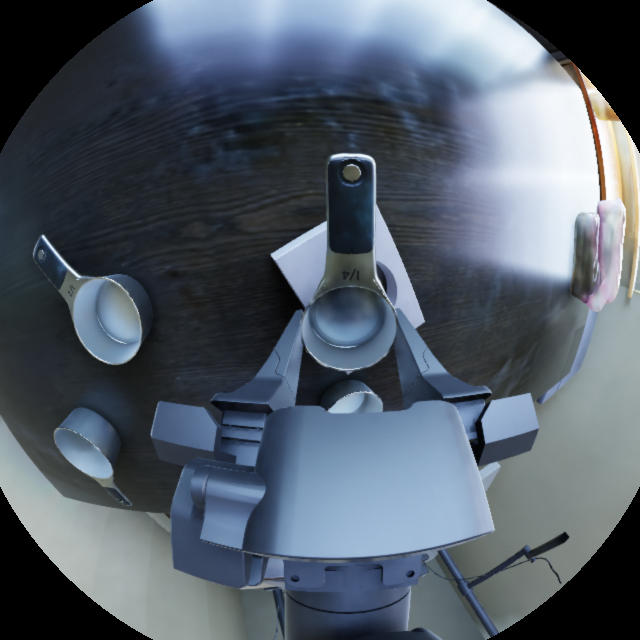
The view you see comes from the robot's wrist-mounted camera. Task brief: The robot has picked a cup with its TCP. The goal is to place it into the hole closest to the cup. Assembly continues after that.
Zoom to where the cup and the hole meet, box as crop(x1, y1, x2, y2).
crop(260, 180, 480, 400)
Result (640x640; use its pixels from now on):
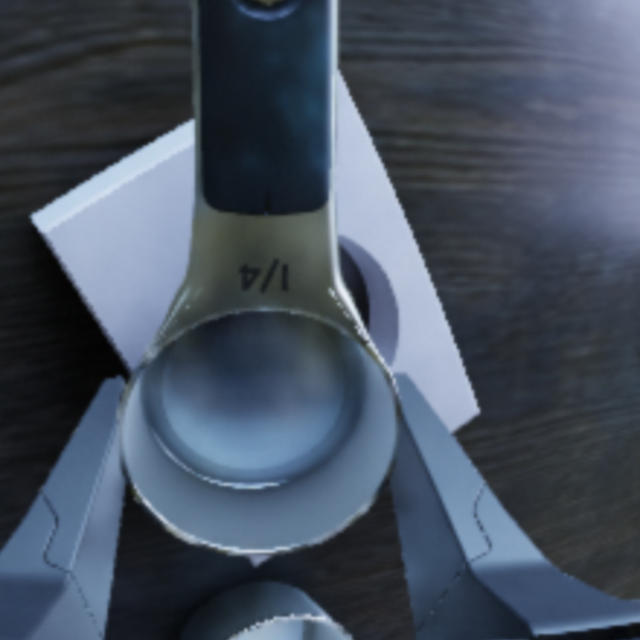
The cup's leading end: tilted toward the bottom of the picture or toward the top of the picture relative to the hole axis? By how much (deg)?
6° up
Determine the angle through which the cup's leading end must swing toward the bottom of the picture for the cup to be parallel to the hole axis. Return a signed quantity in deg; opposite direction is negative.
6
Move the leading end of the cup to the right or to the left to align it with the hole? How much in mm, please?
18.6 mm right
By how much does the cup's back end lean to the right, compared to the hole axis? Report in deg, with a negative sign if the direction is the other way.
-16
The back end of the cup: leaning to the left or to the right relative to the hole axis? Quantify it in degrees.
16° left
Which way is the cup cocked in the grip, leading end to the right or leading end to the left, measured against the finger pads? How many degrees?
0°
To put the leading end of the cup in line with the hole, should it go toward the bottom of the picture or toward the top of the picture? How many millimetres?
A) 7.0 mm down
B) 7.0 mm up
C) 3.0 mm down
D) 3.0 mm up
B
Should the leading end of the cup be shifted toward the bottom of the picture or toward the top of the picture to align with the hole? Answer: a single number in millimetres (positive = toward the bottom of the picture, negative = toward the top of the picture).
-7.0
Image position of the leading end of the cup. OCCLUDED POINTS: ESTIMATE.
[253, 388]
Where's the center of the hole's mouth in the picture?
[303, 340]
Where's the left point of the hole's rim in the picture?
[196, 347]
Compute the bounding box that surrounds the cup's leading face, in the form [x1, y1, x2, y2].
[139, 279, 365, 485]
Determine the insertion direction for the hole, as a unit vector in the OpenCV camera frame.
[-0.24, -0.34, 0.91]
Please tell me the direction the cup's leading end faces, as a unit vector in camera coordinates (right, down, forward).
[0.04, -0.45, 0.89]
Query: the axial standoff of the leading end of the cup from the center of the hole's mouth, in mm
13.9
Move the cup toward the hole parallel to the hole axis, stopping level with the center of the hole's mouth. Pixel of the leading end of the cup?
[234, 371]
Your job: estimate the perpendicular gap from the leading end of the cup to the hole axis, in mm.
19.9
